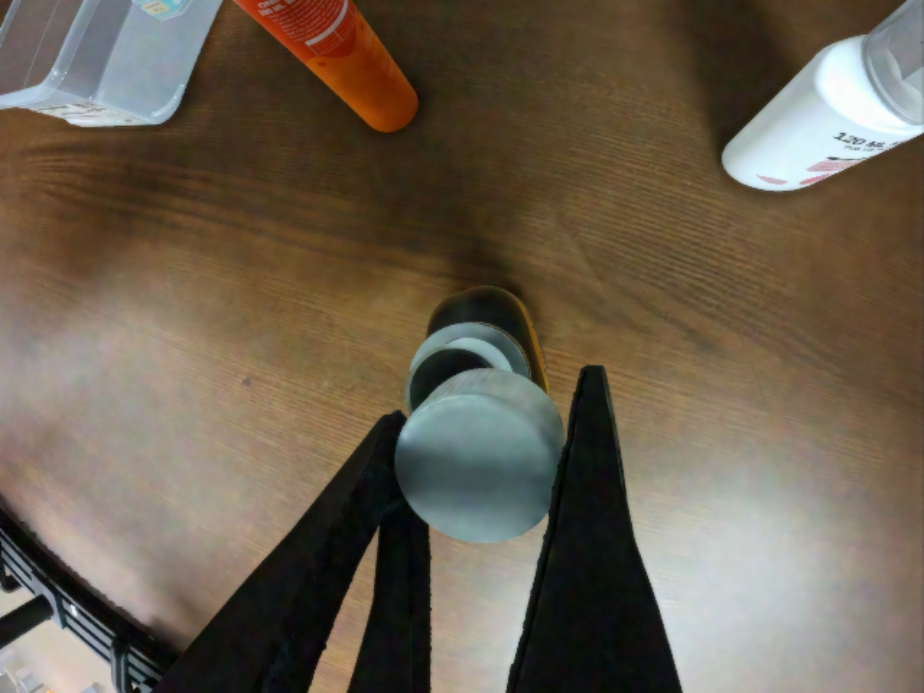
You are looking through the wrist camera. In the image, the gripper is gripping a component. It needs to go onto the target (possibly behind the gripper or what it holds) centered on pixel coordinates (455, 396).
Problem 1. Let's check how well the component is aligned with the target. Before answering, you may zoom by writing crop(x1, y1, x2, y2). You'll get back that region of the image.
crop(360, 270, 710, 620)
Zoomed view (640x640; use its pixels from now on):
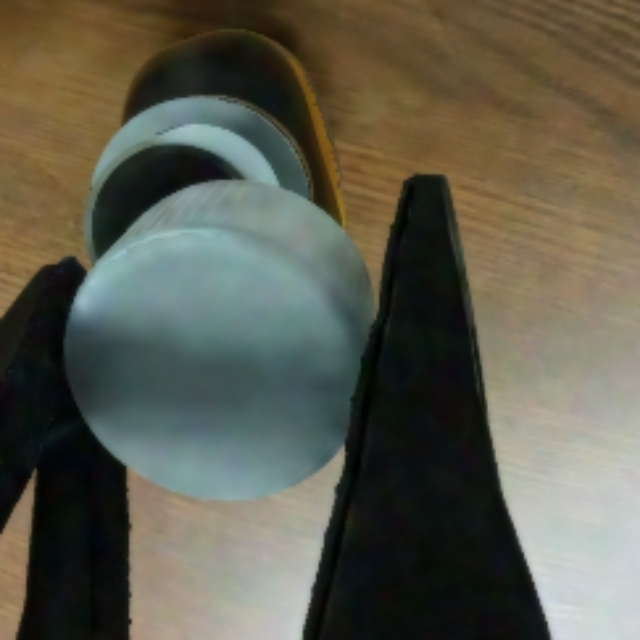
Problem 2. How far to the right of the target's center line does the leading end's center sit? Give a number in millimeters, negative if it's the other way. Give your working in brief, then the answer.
Leading end at [239, 311], target at [175, 231]
Gap along the axis ≈ 4.3 mm
Pushed straight on, it lands at [244, 300]
Its miss has a component of 69.0 px to the right
Scale that way ≈ 8.6 px/mm
Offset = 69.0 / 8.6 = 8.0 mm
Final answer: 8.0
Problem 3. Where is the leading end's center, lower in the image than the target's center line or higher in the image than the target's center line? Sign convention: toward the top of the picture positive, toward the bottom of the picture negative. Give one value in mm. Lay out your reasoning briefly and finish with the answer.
Leading end at [239, 311], target at [175, 231]
Gap along the axis ≈ 4.3 mm
Pushed straight on, it lands at [244, 300]
Its miss has a component of 66.6 px toward the bottom of the picture
Scale that way ≈ 8.49 px/mm
Offset = 66.6 / 8.49 = 7.8 mm
Final answer: -7.8
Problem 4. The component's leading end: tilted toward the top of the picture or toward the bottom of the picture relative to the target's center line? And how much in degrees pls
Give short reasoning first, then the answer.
Leading end at [239, 311]
10 mm back along its center line: [221, 348]
If it were straight, that would be at [226, 338]
The difference has a component of 11.3 px toward the bottom of the picture
At about 9.53 px/mm, that's 11.3 / 9.53 = 1.2 mm
Its rear end leans asin(1.2 / 10) = 7° that way, so its leading end points toward the top of the picture
Final answer: 7° up
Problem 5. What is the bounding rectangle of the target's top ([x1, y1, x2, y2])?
[82, 135, 271, 323]
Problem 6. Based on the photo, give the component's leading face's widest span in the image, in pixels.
270
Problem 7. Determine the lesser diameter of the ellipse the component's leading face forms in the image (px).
245
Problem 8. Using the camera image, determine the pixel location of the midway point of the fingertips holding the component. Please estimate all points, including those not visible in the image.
[238, 285]
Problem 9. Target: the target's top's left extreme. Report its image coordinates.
[82, 228]
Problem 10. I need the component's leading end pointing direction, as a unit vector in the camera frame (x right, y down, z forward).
[0.24, -0.19, 0.95]
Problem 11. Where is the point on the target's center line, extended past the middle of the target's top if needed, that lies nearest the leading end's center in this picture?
[167, 238]
